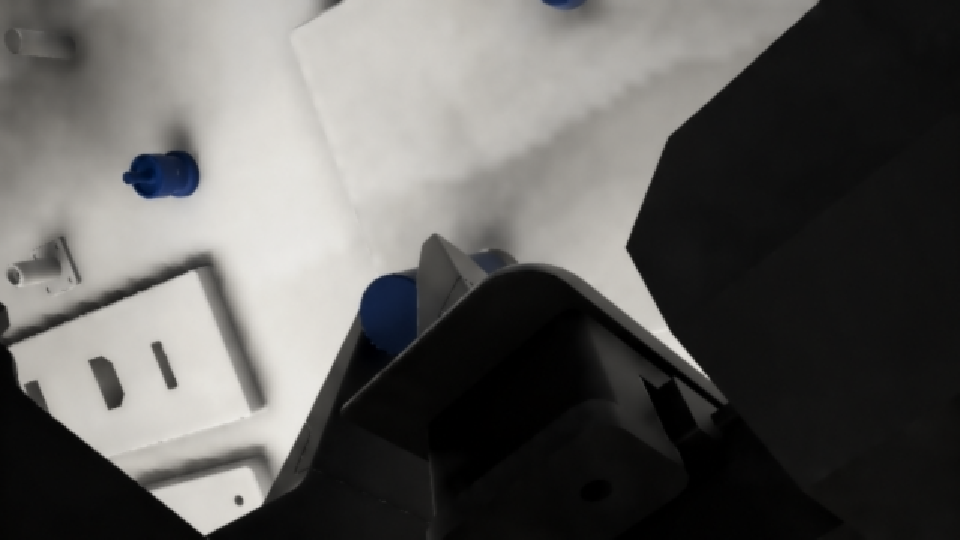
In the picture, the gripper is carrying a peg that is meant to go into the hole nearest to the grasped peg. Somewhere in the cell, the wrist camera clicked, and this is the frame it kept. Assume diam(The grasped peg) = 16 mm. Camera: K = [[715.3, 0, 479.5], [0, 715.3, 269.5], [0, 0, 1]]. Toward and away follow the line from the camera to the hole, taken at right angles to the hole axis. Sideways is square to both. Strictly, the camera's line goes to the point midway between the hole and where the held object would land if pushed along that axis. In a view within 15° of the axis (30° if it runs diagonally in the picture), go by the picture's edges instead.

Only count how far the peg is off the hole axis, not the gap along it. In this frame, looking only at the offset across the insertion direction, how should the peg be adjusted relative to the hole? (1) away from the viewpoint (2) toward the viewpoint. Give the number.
2

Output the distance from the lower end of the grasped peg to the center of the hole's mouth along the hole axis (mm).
1.1 mm

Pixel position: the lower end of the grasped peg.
[484, 282]

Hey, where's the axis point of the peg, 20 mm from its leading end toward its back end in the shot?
[454, 293]

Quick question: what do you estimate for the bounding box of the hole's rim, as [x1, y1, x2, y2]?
[462, 248, 524, 312]

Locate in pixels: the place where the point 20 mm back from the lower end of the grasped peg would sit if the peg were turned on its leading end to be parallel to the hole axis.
[454, 299]

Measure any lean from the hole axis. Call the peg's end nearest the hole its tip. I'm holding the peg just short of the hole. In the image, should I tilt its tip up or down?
Up

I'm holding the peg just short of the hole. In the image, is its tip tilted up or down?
Down

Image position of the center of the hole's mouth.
[492, 280]

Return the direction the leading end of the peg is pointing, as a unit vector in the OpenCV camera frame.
[0.36, -0.11, 0.93]
